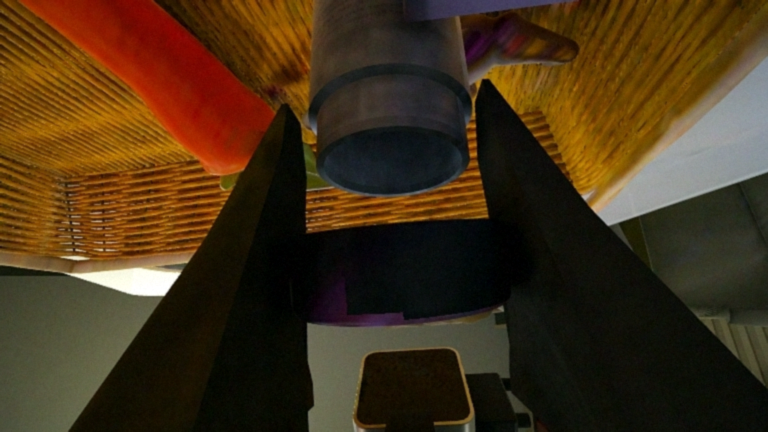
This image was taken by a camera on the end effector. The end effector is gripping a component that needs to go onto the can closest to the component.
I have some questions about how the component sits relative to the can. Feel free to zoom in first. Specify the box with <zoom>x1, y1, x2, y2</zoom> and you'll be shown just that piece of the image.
<zoom>270, 40, 590, 360</zoom>
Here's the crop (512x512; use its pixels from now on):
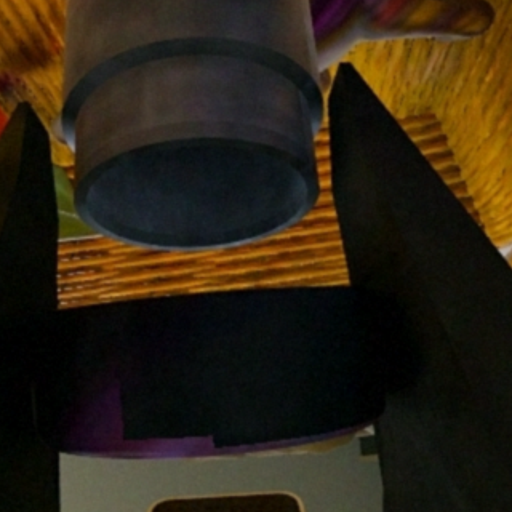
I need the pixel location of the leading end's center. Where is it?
(199, 305)
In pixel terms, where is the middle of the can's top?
(196, 205)
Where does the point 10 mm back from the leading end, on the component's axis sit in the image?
(205, 373)
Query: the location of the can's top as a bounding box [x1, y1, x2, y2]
[72, 137, 320, 251]
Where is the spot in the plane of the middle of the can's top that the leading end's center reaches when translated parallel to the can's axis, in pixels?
(193, 195)
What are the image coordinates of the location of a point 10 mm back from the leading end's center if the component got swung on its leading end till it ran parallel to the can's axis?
(202, 372)
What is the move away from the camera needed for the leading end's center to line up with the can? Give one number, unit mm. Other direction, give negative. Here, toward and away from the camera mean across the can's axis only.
4
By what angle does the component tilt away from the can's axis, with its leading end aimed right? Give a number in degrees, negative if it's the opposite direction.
-2
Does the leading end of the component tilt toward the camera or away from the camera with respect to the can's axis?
toward
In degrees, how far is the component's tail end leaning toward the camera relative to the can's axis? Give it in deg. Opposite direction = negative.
-13
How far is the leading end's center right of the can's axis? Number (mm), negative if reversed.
0
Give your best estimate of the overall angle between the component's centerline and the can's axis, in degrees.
13°
